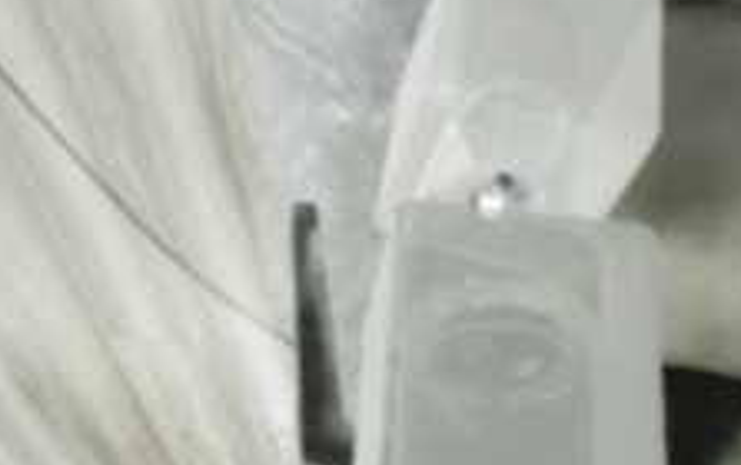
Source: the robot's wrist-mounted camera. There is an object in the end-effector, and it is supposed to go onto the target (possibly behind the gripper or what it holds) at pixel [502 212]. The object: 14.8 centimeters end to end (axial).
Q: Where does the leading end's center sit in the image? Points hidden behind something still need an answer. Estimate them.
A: [495, 280]
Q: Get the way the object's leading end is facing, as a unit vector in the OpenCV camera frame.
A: [0.09, -0.93, 0.36]
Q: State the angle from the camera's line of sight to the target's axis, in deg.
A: 46
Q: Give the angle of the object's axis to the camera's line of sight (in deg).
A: 57
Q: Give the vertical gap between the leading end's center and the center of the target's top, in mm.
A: 18.2
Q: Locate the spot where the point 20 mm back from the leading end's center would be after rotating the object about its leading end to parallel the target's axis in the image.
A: [485, 362]
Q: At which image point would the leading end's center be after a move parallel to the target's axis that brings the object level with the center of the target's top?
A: [502, 212]
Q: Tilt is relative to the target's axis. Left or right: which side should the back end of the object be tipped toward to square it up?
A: Left
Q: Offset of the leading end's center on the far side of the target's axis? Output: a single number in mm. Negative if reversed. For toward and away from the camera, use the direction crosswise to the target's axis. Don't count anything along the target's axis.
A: -0.1
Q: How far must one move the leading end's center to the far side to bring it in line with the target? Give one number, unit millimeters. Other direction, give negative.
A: +0.1
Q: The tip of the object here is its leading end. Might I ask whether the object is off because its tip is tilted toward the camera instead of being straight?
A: Yes
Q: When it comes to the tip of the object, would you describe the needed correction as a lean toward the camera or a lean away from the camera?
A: Away
